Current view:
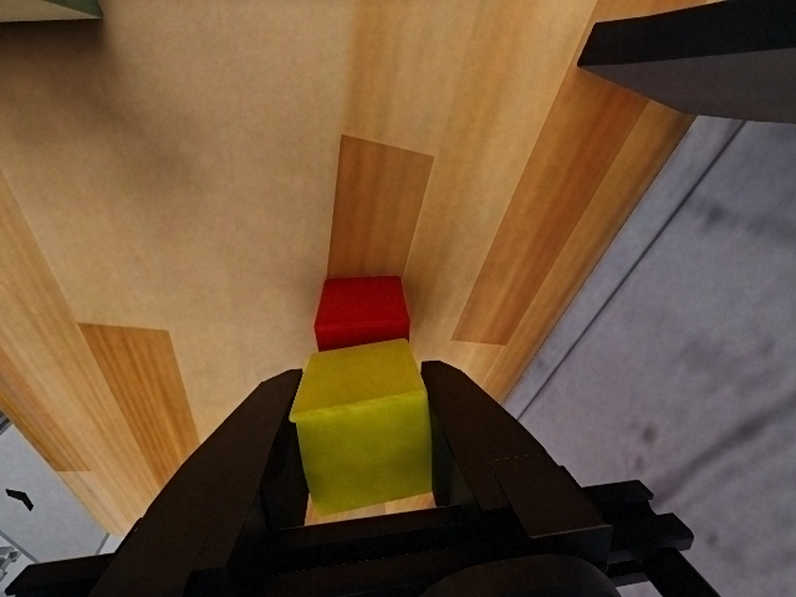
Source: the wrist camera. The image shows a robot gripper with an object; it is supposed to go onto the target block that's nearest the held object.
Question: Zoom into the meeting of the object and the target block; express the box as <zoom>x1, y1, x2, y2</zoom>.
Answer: <zoom>210, 300, 490, 580</zoom>
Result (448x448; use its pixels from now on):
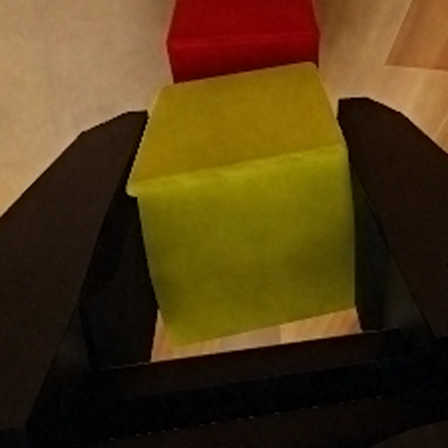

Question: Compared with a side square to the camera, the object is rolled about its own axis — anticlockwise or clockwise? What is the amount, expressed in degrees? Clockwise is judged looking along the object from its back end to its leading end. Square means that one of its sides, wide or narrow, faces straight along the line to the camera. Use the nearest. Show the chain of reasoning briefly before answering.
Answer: Across its leading end, its midline runs from (173, 150) to (322, 123)
Square to the camera, that would run from (172, 143) to (322, 130)
So it's rolled about 6° anticlockwise
Answer: anticlockwise, 6 degrees

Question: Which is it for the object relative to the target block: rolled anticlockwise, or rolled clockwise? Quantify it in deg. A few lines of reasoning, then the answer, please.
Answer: Across its leading end, its midline runs from (173, 150) to (322, 123)
Matched to the target block, that would run from (172, 144) to (322, 129)
So it's rolled about 5° anticlockwise
Answer: anticlockwise, 5 degrees

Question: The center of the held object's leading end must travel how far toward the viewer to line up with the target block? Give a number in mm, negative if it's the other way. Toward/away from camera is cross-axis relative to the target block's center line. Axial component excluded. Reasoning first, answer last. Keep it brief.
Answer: Leading end at (249, 136), target block at (248, 93)
Gap along the axis ≈ 7.7 mm
Pushed straight on, it lands at (248, 107)
Its miss has a component of 14.6 px away from the viewer
Scale that way ≈ 3.28 px/mm
Offset = 14.6 / 3.28 = 4.5 mm
Answer: 4.5

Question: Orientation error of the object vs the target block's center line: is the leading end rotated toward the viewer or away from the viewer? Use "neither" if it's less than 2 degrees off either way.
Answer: away

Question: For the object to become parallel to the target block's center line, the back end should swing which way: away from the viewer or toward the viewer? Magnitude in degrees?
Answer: away, 18 degrees

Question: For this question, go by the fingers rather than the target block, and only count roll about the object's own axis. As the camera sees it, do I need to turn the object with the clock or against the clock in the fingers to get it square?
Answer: with

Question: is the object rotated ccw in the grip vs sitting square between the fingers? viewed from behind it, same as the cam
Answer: yes
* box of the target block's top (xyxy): [163, 34, 321, 143]
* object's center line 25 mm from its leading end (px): (254, 231)
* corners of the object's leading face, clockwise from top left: (157, 84), (314, 58), (329, 183), (187, 210)
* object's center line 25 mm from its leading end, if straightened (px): (251, 267)
